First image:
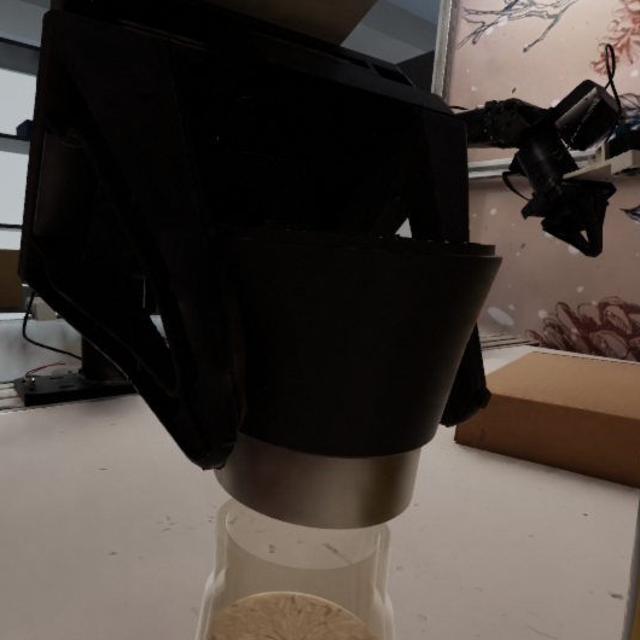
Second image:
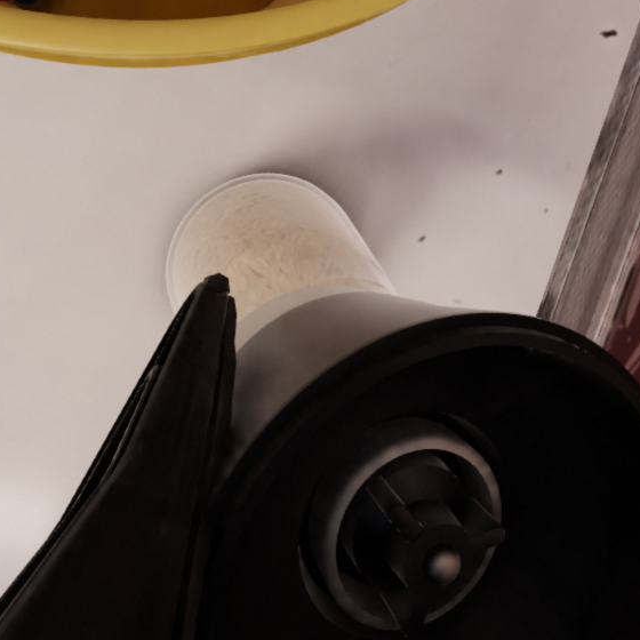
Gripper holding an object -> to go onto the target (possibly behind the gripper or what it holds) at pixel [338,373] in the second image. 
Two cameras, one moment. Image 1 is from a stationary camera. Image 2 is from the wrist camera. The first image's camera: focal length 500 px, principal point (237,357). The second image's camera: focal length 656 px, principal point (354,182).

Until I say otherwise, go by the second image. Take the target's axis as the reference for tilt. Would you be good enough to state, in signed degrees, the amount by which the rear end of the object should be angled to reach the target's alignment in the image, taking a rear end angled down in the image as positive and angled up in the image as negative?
+4°
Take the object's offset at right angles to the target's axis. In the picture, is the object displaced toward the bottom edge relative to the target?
Yes
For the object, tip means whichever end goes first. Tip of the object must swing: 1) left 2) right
2
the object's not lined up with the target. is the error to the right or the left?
to the left
